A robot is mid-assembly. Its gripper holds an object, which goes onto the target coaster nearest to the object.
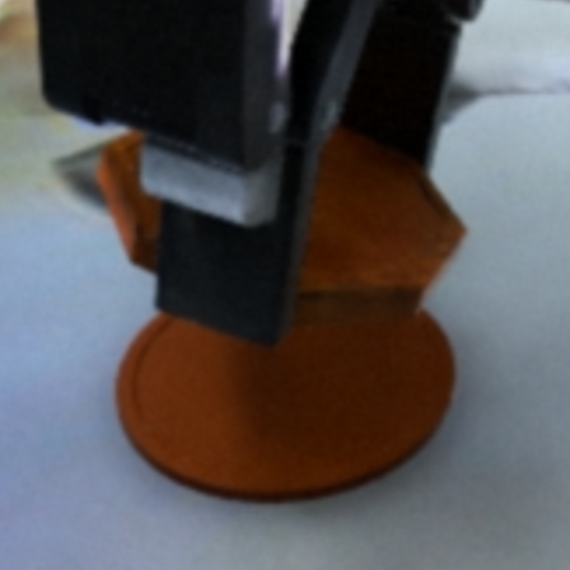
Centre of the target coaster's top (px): [295, 366]

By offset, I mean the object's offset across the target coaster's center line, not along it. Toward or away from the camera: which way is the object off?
Away from the camera

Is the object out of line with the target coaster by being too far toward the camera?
No
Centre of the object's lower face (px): [287, 219]
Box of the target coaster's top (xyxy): [115, 268, 454, 492]
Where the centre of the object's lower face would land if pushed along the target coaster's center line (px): [287, 347]

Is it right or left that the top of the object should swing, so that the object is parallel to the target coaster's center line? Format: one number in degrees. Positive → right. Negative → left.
-13

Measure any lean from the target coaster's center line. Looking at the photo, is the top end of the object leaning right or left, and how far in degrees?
Right, 13°
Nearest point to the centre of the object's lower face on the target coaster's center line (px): [296, 237]

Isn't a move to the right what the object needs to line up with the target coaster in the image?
Yes
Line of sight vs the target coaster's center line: 47 degrees
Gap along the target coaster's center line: 33 mm
